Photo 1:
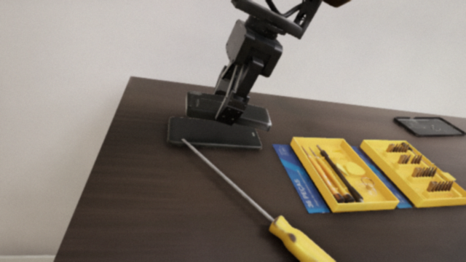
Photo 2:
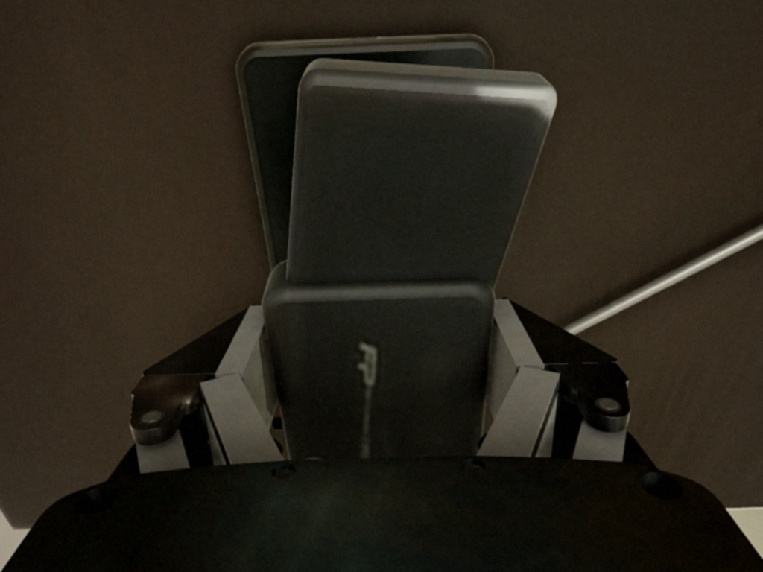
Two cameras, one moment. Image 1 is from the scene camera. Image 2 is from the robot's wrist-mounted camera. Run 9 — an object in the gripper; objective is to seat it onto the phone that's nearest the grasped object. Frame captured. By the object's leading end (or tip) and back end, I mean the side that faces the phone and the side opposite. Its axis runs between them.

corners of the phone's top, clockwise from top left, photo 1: [169, 115], [254, 123], [263, 147], [167, 141]
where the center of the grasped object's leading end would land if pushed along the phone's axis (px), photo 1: [222, 133]
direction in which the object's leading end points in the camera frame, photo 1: [-0.24, 0.82, 0.52]
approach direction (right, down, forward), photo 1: [-0.19, 0.82, 0.54]
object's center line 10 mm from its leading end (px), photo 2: [386, 329]
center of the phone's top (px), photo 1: [215, 131]
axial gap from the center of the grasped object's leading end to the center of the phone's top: 36 mm
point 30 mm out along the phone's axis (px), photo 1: [218, 115]
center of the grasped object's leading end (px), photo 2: [386, 307]
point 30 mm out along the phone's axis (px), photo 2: [376, 329]
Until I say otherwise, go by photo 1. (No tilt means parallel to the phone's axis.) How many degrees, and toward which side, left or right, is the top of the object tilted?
3 degrees, right
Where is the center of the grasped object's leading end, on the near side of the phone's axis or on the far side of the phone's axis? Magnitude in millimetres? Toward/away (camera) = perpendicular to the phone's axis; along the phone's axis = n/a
near side, 1 mm
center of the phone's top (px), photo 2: [374, 272]
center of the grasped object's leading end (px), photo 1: [226, 114]
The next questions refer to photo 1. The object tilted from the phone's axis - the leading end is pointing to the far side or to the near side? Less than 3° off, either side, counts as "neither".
neither
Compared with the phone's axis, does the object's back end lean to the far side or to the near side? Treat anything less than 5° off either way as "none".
none
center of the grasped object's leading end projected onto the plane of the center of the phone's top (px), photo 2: [383, 241]
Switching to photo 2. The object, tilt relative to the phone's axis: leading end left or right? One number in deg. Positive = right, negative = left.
1
